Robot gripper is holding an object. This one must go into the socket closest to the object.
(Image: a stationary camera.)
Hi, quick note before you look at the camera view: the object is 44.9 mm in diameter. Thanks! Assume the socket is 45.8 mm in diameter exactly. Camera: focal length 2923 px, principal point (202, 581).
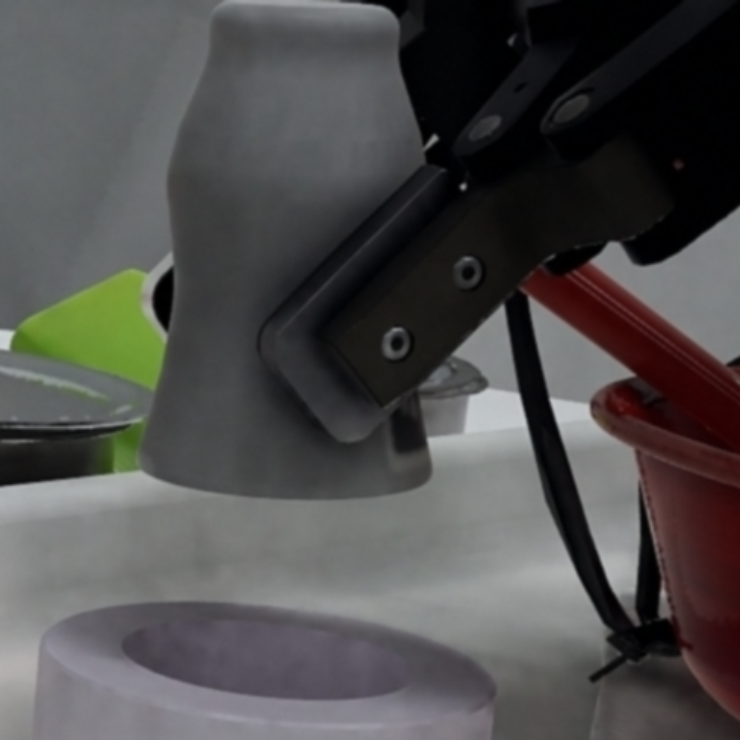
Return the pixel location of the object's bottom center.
(283, 470)
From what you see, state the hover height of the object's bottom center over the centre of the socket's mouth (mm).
30.5
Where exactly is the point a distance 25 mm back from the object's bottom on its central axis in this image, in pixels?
(291, 306)
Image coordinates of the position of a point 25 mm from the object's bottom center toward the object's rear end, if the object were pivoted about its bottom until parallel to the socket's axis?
(301, 306)
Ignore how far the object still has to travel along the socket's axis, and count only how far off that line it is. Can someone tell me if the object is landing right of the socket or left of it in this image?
It's landing left of it.
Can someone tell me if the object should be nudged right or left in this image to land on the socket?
It should be nudged right.
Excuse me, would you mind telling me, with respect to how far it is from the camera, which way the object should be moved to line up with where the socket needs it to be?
Farther from the camera
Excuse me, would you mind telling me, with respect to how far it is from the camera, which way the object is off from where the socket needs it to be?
Too near the camera
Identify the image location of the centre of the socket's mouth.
(268, 658)
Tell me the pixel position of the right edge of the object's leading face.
(432, 477)
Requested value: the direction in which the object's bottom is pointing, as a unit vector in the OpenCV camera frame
[-0.04, 0.97, 0.23]
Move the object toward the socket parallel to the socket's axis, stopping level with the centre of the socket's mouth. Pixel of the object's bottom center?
(263, 663)
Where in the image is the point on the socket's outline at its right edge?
(415, 674)
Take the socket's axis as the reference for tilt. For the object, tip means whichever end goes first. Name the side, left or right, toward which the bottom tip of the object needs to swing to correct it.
left
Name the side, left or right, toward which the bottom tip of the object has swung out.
right
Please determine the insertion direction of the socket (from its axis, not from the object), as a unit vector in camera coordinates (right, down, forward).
[-0.10, 0.97, 0.23]
